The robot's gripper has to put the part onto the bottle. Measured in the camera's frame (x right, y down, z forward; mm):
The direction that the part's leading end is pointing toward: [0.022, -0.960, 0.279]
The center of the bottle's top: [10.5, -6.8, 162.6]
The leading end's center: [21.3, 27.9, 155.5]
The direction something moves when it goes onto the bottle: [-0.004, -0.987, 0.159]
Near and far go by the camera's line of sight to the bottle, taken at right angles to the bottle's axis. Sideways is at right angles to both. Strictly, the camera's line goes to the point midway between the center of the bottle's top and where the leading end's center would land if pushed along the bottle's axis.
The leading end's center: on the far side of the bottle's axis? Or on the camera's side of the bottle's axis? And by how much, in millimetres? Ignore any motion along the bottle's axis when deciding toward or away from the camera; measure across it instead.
0.4 mm to the camera's side
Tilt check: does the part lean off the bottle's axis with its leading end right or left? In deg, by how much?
1° right
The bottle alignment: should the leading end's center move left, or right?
left
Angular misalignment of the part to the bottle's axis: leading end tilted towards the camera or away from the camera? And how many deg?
7° away
